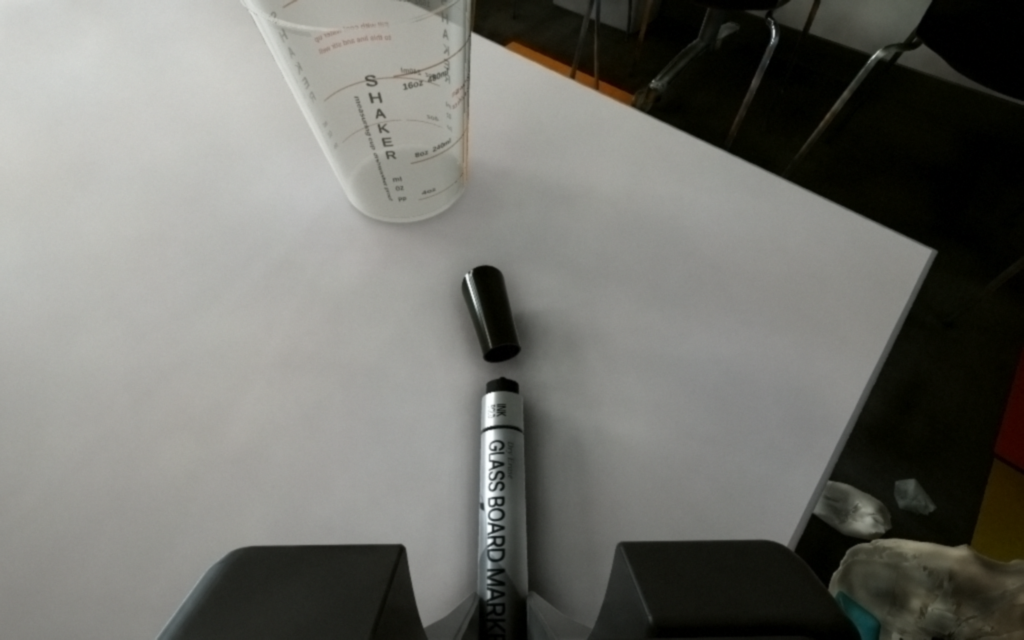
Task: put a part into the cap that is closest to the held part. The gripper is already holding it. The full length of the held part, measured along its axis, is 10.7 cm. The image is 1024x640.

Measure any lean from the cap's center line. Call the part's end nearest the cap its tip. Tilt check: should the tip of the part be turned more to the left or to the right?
left

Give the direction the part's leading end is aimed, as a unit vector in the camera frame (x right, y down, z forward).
[-0.01, -0.84, 0.54]

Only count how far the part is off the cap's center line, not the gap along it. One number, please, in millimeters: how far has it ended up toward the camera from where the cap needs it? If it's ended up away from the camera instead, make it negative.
-2 mm

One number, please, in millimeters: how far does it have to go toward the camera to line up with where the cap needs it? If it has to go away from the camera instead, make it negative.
+2 mm

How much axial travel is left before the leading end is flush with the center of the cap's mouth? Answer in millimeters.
9 mm

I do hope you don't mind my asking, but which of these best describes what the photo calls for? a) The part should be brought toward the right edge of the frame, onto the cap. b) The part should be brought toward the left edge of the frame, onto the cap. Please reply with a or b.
a

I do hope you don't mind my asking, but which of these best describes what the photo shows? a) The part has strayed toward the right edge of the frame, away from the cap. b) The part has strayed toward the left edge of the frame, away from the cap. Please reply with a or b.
b

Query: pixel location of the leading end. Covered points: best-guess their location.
[502, 377]

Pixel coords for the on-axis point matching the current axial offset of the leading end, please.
[507, 373]

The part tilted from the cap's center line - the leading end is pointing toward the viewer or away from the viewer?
away

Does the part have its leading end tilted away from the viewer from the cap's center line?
yes

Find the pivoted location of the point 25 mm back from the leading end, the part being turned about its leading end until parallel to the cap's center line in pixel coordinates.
[518, 436]

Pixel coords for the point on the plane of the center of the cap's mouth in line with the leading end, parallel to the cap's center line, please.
[497, 357]

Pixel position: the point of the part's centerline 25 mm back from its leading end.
[502, 437]

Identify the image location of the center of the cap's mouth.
[502, 353]

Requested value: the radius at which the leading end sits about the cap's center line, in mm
3
